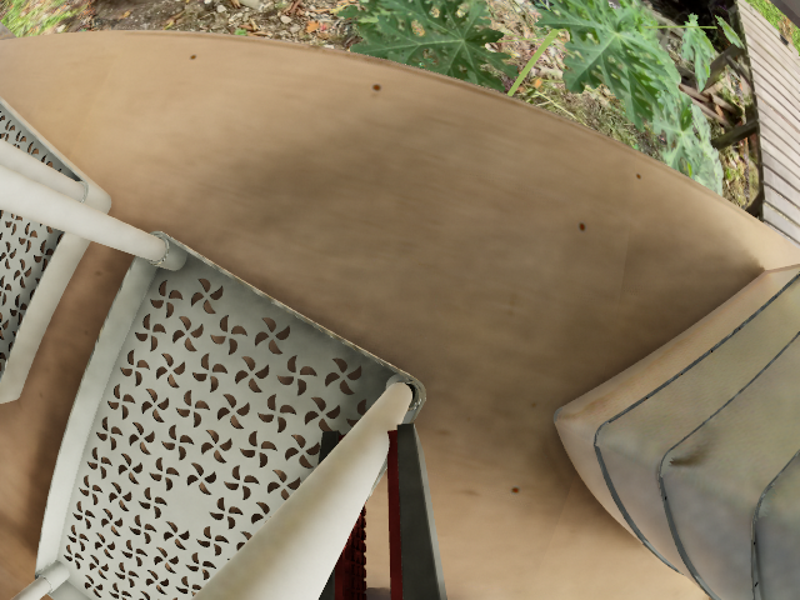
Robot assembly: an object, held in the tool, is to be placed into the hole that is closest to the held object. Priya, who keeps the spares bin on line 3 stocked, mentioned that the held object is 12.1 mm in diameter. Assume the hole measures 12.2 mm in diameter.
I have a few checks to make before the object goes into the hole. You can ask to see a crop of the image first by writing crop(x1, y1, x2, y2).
crop(350, 350, 480, 480)
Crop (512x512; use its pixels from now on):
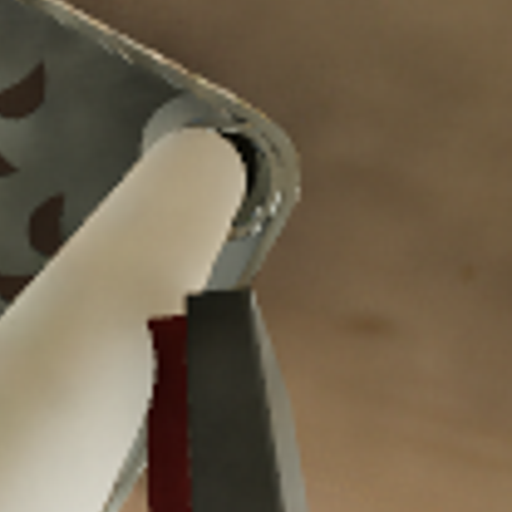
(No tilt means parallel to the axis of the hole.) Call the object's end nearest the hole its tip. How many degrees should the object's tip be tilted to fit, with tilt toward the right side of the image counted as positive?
-12°
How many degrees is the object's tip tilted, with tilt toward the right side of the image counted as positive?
12°
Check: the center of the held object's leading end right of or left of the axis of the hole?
Left
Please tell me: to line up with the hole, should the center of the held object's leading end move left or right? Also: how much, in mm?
3.8 mm right
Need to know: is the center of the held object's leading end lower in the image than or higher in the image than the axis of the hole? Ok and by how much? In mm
1.9 mm higher
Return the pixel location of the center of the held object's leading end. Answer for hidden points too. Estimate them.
[193, 179]
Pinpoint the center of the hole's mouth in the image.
[218, 180]
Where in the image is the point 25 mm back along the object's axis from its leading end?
[165, 222]
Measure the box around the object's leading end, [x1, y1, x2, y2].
[141, 127, 245, 229]
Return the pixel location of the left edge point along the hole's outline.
[167, 181]
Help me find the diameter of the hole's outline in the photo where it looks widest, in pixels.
102
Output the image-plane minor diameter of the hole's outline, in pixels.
98
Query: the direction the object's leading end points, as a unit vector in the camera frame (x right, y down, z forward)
[0.11, 0.05, 0.99]
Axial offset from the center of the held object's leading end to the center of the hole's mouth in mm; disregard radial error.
Hard to tell from nearly end-on: about 6 to 27 mm. A look from the side would help.
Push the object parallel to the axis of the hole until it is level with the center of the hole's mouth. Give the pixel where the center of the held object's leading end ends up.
[186, 165]
